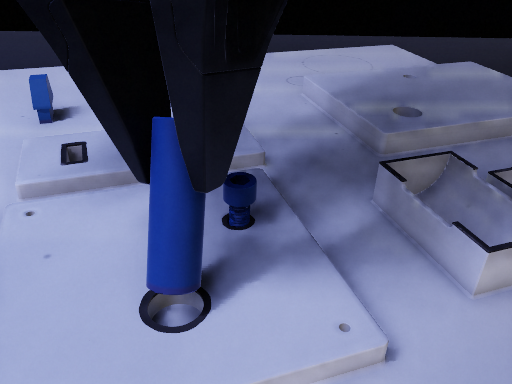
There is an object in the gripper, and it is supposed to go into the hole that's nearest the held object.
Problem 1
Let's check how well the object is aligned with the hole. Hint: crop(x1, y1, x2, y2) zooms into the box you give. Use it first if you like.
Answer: crop(0, 84, 300, 384)
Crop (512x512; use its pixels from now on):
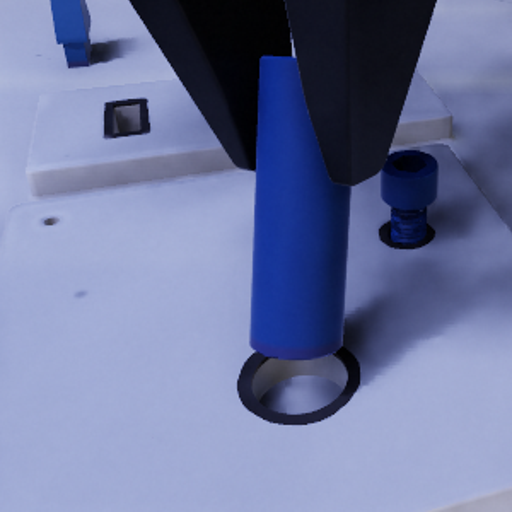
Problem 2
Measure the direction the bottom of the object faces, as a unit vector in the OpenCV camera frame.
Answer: [-0.06, 0.99, 0.13]
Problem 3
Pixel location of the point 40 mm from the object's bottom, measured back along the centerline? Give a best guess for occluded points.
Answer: (306, 115)
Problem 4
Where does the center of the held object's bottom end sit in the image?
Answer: (296, 345)
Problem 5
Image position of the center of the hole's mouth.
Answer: (300, 377)
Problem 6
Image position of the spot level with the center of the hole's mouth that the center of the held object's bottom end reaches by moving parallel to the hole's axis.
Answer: (299, 378)
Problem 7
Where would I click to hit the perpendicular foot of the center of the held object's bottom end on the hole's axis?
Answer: (297, 344)
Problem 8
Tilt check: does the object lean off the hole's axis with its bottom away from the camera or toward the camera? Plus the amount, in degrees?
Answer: toward, 23 deg
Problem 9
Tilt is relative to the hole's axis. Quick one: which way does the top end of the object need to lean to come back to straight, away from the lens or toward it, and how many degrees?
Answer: Toward the lens, 23°
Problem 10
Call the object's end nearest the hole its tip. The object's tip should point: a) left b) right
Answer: b
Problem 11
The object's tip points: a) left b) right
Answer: a
